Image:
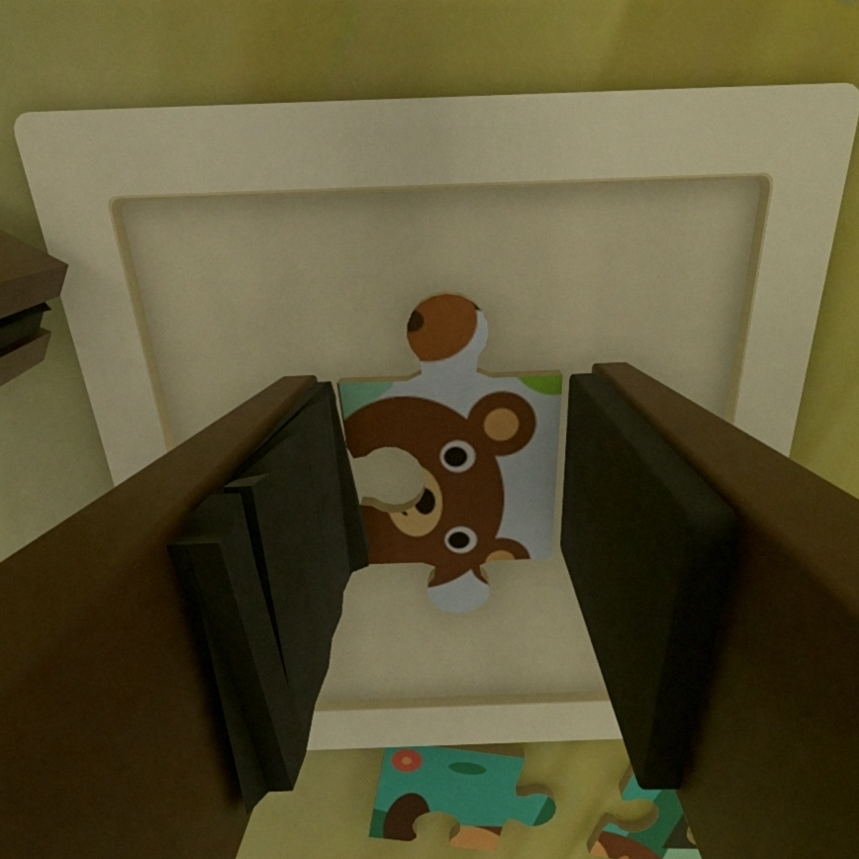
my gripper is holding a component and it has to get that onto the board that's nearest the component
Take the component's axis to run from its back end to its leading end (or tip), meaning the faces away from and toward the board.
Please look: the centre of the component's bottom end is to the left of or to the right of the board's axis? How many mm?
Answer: 0.4 mm right
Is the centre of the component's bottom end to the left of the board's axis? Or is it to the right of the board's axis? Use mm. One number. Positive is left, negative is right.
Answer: -0.4
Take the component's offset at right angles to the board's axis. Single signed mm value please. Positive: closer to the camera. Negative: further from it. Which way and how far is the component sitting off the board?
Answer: 6.4
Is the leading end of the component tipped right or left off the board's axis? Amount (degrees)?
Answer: 1 degree right
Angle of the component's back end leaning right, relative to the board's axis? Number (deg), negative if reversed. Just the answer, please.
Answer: -1
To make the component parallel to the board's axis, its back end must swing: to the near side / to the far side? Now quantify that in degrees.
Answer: 7 degrees to the near side
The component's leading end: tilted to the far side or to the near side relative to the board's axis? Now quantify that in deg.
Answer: 7 degrees to the near side
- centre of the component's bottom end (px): (453, 471)
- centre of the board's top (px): (451, 488)
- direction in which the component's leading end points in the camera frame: [0.00, -0.46, 0.89]
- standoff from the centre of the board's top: 9.0 mm
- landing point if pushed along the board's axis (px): (452, 452)
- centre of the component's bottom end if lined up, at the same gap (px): (452, 510)
